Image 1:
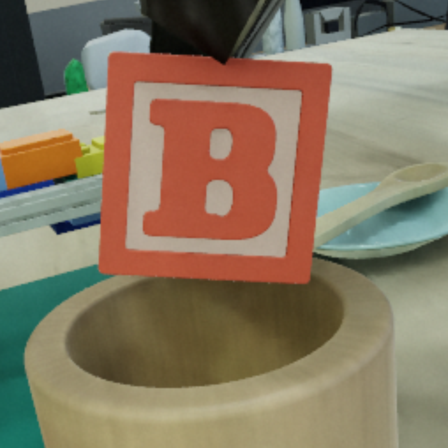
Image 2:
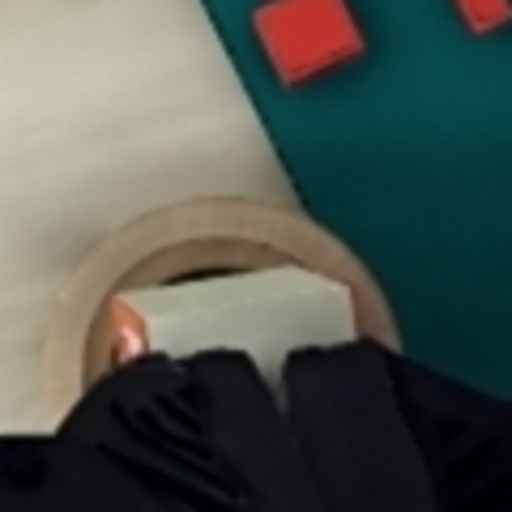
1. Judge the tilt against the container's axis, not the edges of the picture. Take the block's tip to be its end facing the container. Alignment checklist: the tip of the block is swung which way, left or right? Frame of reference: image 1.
left
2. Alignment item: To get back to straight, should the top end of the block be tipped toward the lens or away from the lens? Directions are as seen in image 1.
The top end should be tipped 12° toward the lens.
